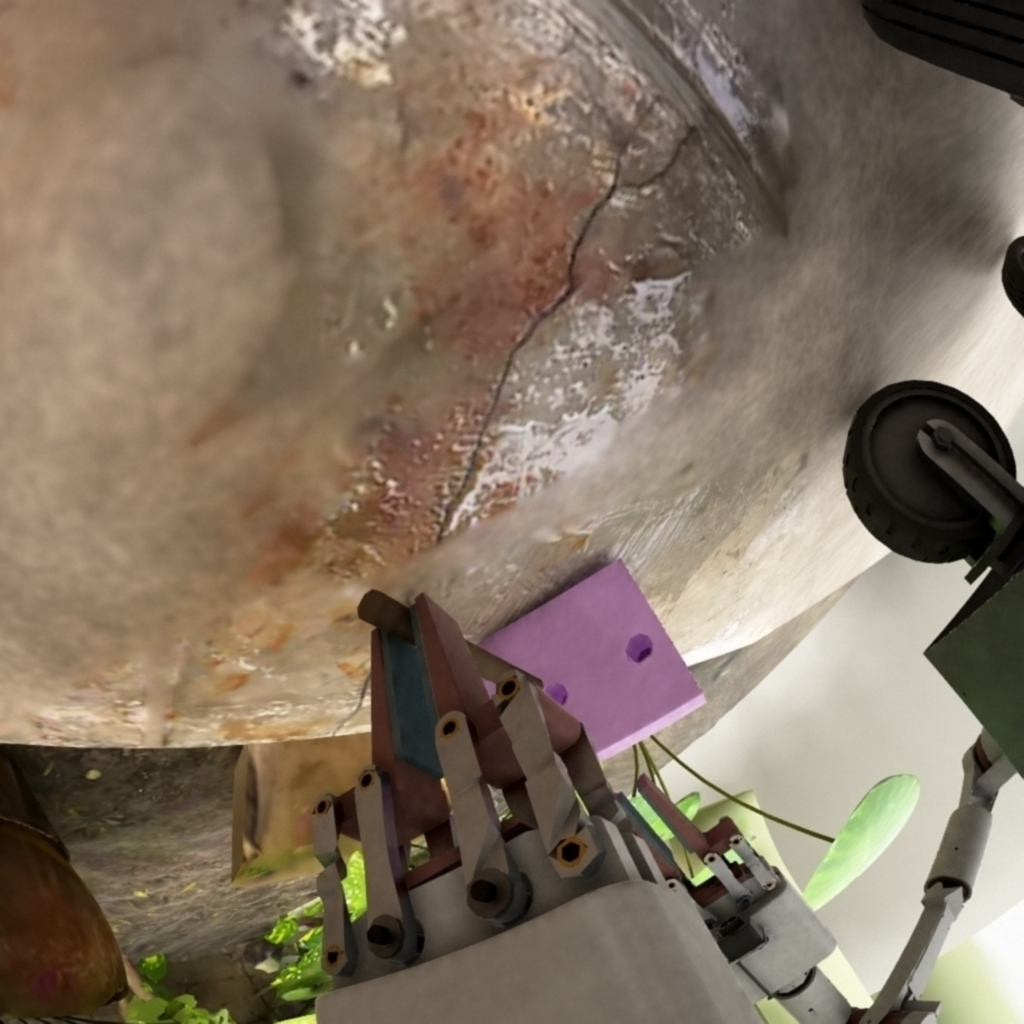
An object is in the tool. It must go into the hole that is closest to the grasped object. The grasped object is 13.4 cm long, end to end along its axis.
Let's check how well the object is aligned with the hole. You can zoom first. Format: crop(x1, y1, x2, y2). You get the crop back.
crop(490, 650, 590, 750)
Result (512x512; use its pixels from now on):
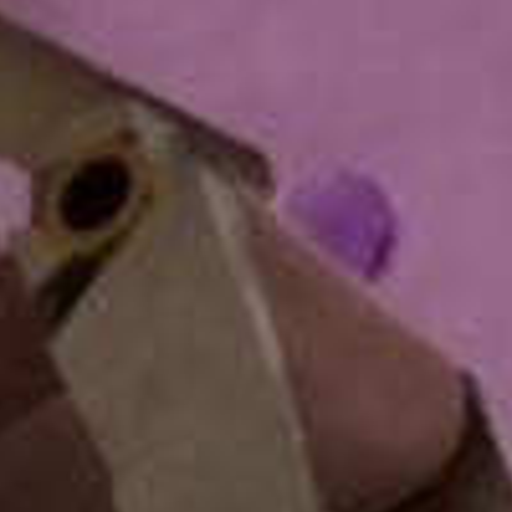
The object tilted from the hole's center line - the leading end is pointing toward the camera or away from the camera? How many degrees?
Toward, 3 deg
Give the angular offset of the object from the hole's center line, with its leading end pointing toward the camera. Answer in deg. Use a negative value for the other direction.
3
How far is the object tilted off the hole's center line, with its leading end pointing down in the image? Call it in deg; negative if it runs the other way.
0
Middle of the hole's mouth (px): (326, 239)
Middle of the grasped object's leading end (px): (225, 195)
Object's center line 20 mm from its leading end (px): (142, 156)
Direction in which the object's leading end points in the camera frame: [0.44, 0.47, 0.76]
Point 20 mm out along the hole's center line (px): (266, 212)
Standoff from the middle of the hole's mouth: 32.4 mm
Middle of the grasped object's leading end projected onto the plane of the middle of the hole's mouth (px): (325, 242)
